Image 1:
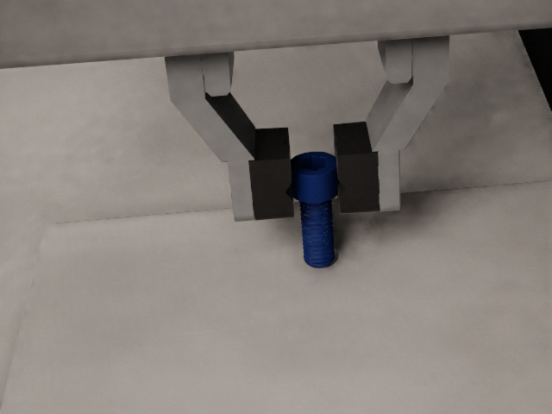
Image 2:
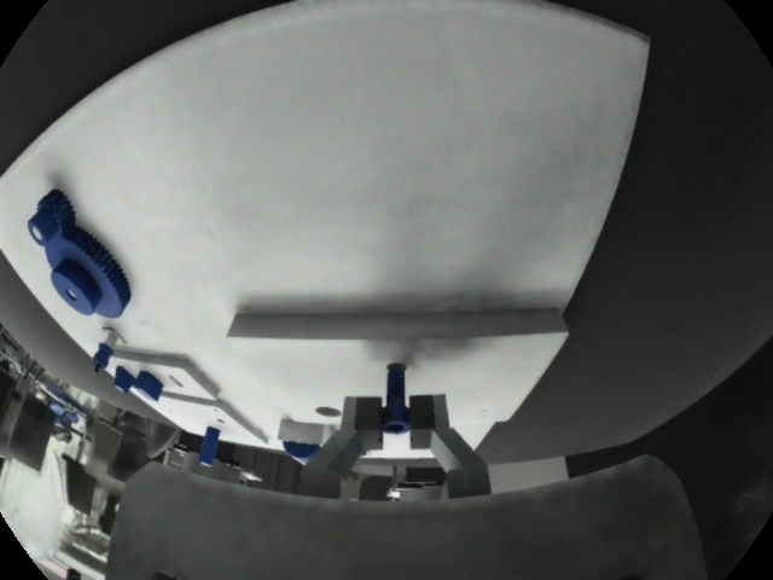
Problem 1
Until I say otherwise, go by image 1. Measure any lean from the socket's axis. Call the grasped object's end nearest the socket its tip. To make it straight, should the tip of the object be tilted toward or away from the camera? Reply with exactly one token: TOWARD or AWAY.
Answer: AWAY
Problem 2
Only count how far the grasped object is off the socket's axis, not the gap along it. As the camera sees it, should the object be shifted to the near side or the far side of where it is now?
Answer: the far side
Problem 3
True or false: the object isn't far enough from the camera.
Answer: True
